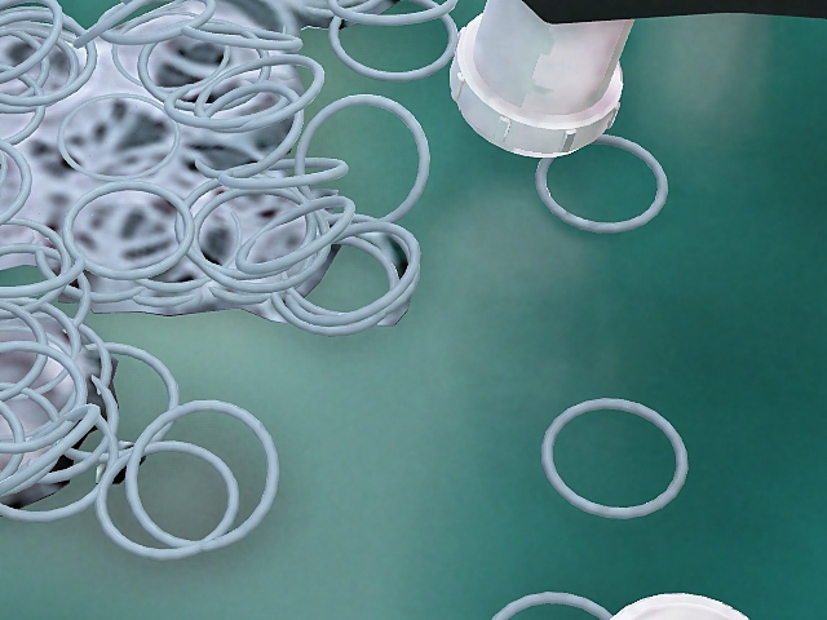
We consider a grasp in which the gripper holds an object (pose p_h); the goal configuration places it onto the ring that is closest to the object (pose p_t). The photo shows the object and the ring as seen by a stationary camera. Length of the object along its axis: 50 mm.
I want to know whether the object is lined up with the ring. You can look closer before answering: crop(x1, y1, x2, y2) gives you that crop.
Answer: crop(320, 0, 770, 450)
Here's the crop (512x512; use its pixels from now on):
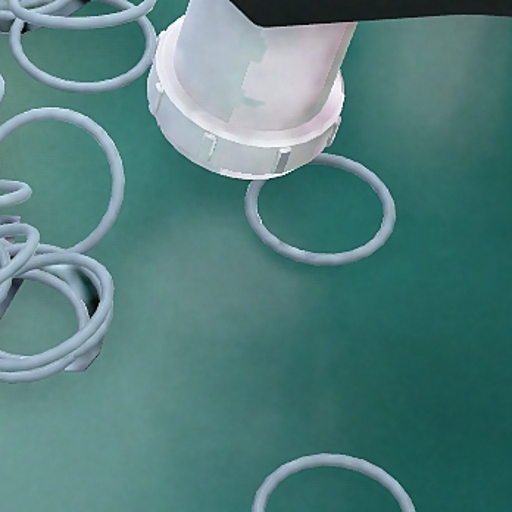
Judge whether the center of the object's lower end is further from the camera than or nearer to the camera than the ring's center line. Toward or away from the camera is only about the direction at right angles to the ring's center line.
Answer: further
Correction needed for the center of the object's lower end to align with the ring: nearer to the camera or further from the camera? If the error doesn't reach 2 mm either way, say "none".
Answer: none
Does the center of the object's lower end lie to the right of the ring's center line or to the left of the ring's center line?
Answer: left
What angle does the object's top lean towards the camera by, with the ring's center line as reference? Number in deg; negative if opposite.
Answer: 1
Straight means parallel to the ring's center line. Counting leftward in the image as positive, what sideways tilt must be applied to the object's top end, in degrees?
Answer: 9°
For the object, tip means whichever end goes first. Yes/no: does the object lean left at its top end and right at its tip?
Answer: no
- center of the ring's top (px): (320, 204)
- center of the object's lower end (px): (235, 118)
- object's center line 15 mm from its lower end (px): (258, 51)
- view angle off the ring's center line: 44°
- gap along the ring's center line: 0.0151 m
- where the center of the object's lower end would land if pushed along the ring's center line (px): (226, 185)
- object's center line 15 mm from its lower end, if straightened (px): (244, 47)
